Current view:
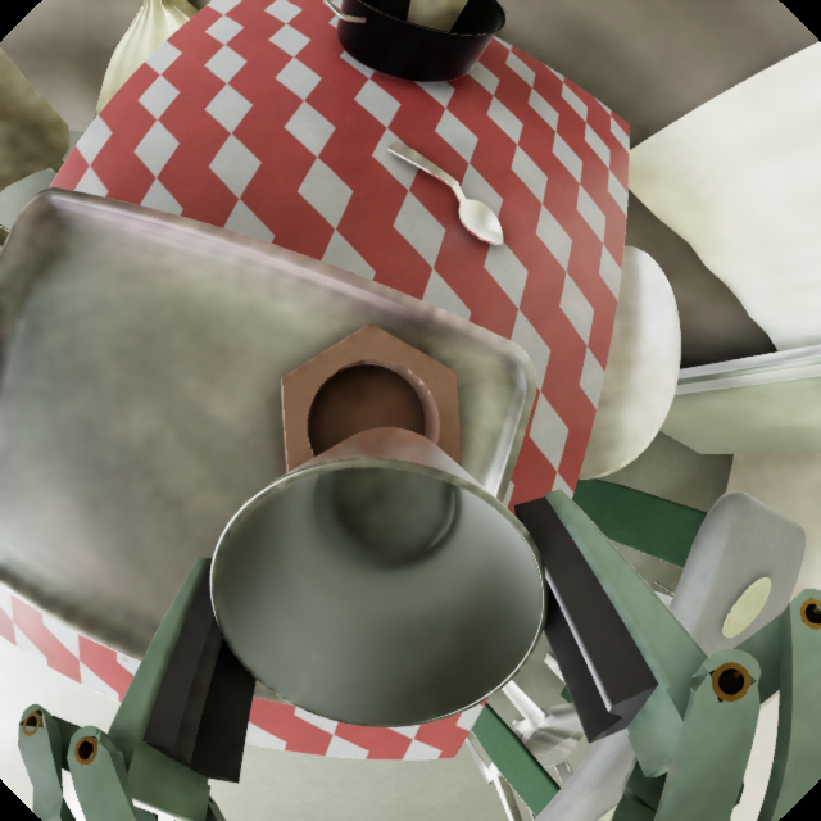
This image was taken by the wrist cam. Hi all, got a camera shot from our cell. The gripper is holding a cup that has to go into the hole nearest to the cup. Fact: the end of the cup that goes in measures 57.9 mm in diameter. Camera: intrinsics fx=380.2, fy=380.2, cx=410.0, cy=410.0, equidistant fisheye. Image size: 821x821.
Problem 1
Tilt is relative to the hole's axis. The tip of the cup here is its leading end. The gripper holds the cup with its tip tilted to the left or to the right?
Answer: The tip is tilted to the right.

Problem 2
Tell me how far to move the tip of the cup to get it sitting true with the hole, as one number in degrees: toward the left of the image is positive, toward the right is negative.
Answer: 15°

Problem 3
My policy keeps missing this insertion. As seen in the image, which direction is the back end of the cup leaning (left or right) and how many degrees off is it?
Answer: Left, 15 degrees

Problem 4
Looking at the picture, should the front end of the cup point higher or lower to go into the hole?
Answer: lower

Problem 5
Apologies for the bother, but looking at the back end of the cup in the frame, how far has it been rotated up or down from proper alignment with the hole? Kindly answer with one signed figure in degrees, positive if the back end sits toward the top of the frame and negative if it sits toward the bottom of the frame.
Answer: -6°

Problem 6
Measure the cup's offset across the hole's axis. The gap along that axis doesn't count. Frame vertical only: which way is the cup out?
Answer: Toward the bottom

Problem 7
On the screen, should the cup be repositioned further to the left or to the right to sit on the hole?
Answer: It should be repositioned further to the right.
